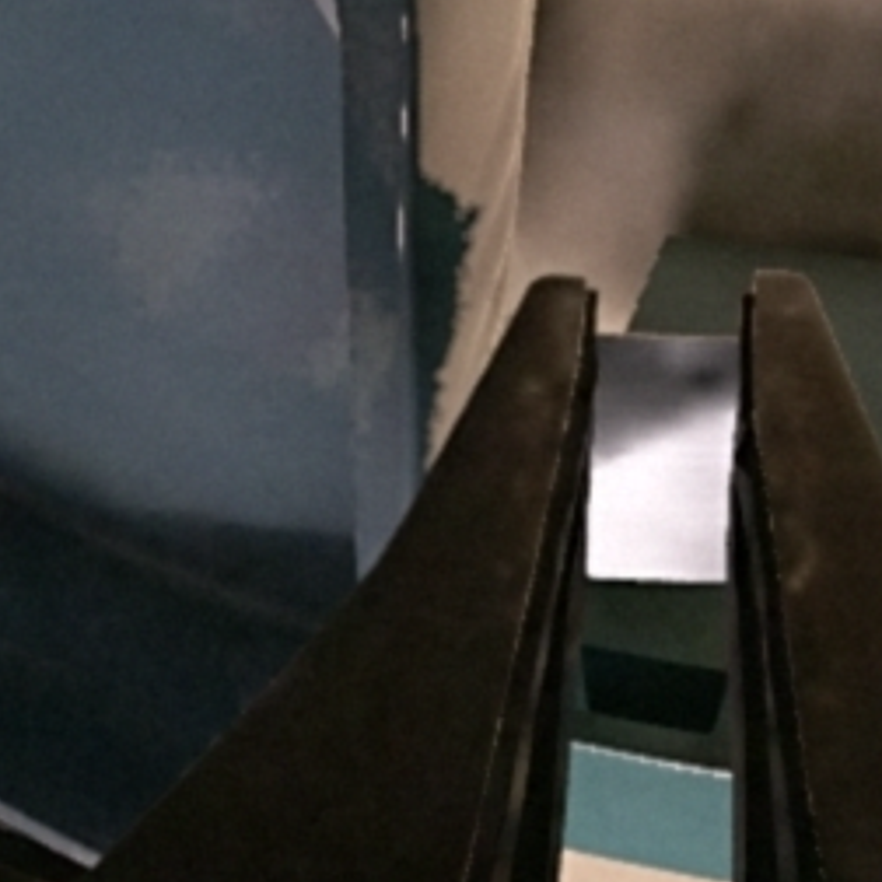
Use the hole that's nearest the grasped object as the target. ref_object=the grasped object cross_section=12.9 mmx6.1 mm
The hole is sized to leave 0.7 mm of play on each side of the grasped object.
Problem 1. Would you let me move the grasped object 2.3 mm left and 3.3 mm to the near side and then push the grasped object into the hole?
No. Tilt the grasped object's back end 4° left and 5° to the near side, pivoting on its leading end. Twist it 14° clockwise, as seen from its back end. Then make that move, and slide it straight in.
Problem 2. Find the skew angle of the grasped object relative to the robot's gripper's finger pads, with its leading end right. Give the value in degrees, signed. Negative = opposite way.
-1
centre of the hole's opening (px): (643, 689)
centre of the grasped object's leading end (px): (662, 553)
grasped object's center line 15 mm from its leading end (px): (668, 427)
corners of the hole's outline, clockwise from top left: (579, 642), (731, 672), (712, 736), (554, 704)
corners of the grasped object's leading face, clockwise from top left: (586, 525), (738, 531), (740, 580), (582, 575)
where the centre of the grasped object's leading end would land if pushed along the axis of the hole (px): (667, 659)
